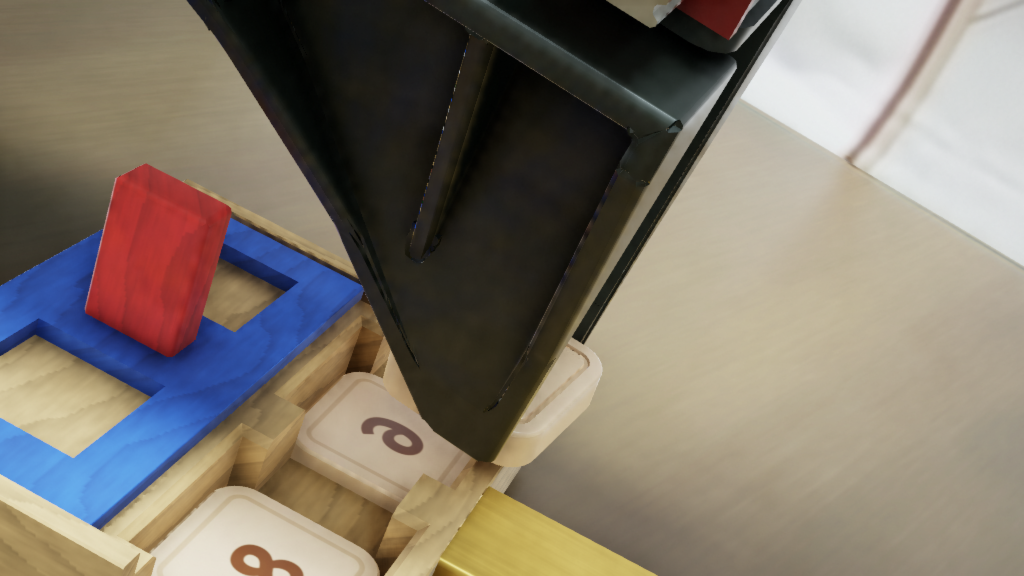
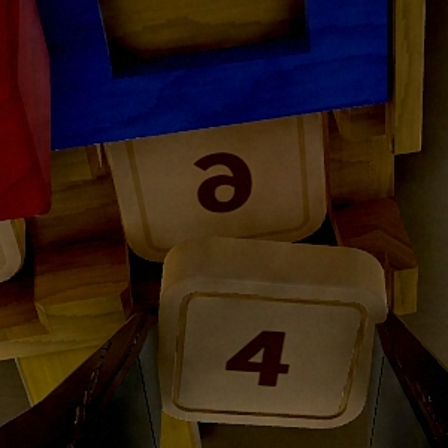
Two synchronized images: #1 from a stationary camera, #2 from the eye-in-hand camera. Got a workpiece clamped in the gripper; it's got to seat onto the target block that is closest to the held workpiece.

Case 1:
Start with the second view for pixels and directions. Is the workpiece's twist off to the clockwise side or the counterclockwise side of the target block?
clockwise
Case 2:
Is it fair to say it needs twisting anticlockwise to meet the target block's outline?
Yes
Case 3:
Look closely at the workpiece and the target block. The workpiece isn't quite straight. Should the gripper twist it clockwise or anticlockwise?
anticlockwise
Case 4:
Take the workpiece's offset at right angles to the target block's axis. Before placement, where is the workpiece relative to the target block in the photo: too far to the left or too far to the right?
It's too far to the right.
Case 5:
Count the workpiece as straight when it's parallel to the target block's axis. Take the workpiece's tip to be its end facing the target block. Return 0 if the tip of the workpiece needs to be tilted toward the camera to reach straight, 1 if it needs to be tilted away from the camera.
0
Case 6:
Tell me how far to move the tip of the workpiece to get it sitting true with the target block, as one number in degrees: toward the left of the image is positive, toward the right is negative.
9°
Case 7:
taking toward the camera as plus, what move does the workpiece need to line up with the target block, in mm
+12 mm
